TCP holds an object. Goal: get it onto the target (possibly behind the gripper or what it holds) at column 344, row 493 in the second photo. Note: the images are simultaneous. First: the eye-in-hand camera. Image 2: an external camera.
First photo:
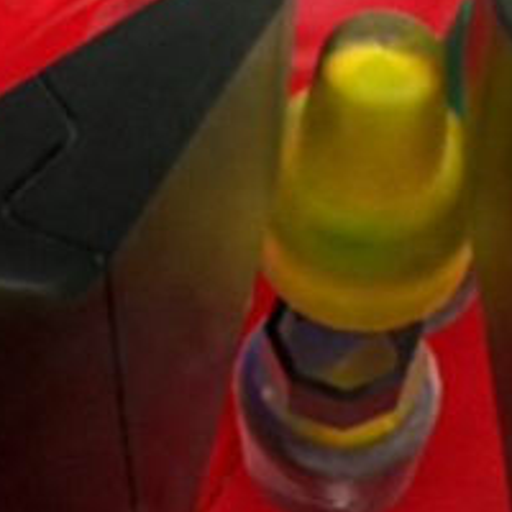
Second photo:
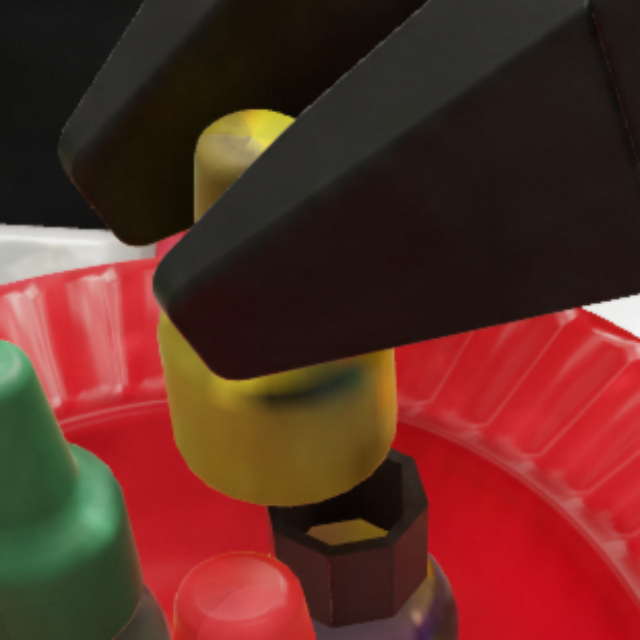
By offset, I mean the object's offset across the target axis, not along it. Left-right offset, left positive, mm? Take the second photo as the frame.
5 mm
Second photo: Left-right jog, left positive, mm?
-5 mm
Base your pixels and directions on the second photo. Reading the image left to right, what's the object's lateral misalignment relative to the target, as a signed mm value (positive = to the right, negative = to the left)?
-5 mm
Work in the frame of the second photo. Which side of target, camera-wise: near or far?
Near.
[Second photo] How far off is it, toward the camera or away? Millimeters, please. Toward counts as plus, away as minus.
+2 mm
